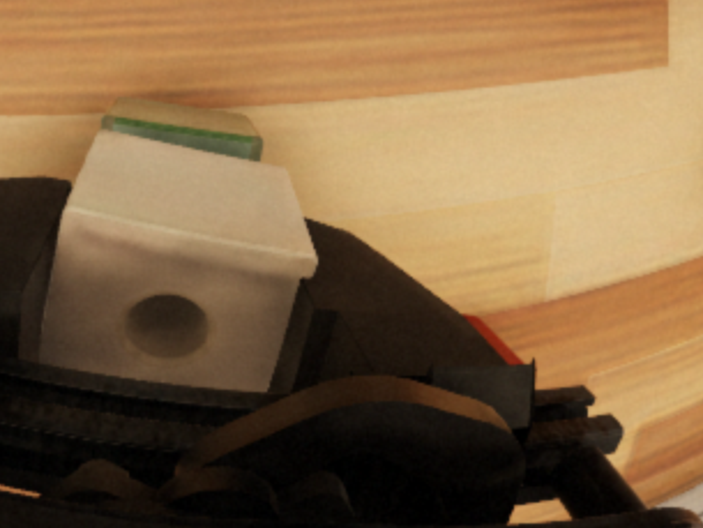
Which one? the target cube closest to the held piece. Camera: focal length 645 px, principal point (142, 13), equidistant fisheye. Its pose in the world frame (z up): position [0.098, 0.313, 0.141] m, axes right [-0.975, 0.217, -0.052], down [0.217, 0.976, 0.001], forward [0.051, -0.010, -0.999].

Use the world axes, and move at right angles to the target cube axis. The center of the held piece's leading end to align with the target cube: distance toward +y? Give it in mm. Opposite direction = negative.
-0.2

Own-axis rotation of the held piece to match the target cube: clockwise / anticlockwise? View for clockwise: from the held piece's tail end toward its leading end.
anticlockwise

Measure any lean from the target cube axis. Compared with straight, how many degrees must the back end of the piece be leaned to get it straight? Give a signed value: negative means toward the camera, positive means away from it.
-9.2°

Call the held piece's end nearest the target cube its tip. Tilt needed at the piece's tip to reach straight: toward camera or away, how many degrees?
Away, 9.2°

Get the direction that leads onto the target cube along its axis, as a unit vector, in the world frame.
[0.00, 0.00, -1.00]

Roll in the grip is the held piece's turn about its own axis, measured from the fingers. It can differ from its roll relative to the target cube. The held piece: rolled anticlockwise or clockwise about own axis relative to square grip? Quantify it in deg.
4.8 degrees clockwise

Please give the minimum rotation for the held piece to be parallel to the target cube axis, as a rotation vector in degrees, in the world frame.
[9, -4, 0]

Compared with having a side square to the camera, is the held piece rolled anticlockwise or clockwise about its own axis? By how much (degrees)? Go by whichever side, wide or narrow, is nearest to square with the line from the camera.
9.1 degrees clockwise

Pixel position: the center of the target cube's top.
(171, 206)

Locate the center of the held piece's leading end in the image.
(173, 227)

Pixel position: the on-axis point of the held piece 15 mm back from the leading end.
(169, 277)

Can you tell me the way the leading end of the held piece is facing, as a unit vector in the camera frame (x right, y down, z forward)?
[0.08, -0.16, 0.98]

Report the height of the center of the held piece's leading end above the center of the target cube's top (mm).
11.5

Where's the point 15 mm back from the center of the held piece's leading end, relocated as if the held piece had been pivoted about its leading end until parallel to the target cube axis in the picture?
(172, 262)

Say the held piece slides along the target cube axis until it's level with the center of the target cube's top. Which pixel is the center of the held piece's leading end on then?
(173, 207)

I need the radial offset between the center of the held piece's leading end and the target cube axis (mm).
0.5
